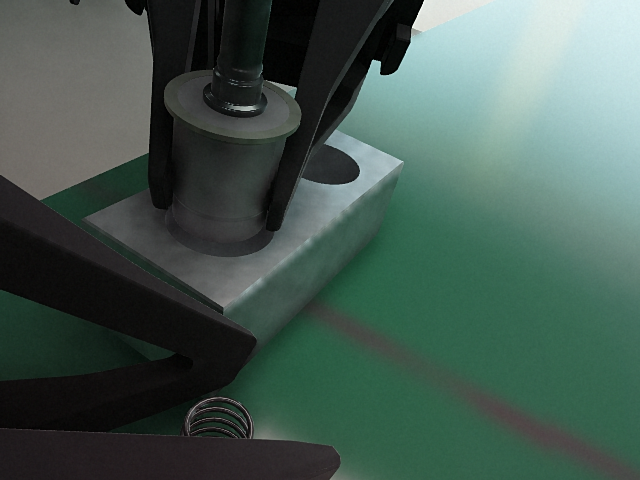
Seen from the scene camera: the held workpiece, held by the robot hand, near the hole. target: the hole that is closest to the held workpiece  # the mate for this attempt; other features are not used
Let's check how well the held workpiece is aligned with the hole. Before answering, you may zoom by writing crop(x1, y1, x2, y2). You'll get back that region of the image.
crop(0, 0, 360, 360)
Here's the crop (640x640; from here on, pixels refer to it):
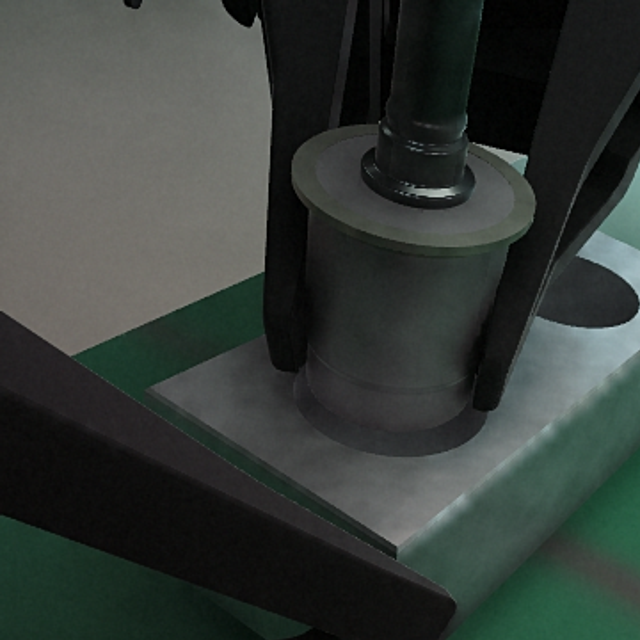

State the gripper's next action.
Swing the held workpiece's tail end 4 degrees away from the camera, pivoting on its lower end. Then guide it straight in.

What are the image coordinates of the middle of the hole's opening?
(393, 394)

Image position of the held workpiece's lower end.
(390, 377)

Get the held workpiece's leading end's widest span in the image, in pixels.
166 px

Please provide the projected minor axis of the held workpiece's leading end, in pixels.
103 px

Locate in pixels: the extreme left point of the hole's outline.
(294, 380)

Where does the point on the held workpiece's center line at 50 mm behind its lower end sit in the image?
(436, 42)

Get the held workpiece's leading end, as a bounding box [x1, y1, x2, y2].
[306, 327, 471, 433]

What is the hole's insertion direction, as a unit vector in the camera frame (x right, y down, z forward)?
[-0.23, 0.78, 0.59]

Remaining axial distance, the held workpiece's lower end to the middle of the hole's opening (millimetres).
3.1 mm

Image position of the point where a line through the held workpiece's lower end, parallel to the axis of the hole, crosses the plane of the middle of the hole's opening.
(388, 394)

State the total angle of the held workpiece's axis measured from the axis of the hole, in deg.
4 degrees
